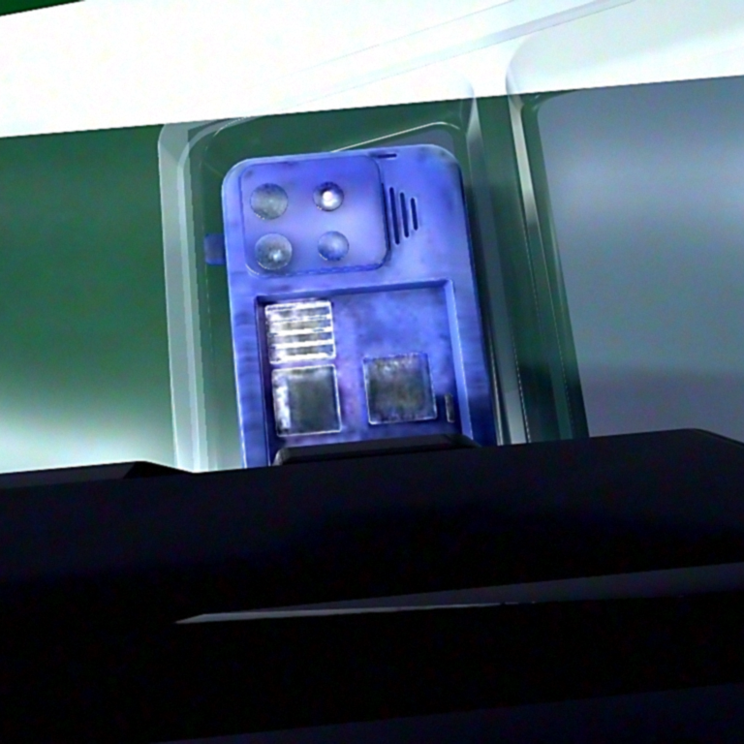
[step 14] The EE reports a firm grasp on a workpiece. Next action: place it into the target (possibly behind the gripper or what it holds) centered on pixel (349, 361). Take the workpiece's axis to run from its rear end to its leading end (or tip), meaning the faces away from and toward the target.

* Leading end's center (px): (350, 438)
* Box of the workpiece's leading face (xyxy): [210, 170, 506, 738]
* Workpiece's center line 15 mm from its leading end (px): (357, 437)
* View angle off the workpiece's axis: 5.6°
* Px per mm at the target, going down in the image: 3.7
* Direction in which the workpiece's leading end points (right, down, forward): [0.00, 0.13, 0.99]
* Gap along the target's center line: 18.7 mm
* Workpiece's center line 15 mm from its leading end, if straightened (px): (331, 437)
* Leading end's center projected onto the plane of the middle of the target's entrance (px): (370, 439)
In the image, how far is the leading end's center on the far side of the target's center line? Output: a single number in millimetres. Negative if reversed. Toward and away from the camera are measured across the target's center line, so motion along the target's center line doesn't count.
-11.3
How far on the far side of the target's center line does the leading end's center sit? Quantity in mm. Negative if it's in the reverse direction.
-11.3
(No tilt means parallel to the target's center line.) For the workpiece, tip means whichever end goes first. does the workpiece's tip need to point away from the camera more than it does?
no
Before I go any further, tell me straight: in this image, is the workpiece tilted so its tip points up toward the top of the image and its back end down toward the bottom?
No
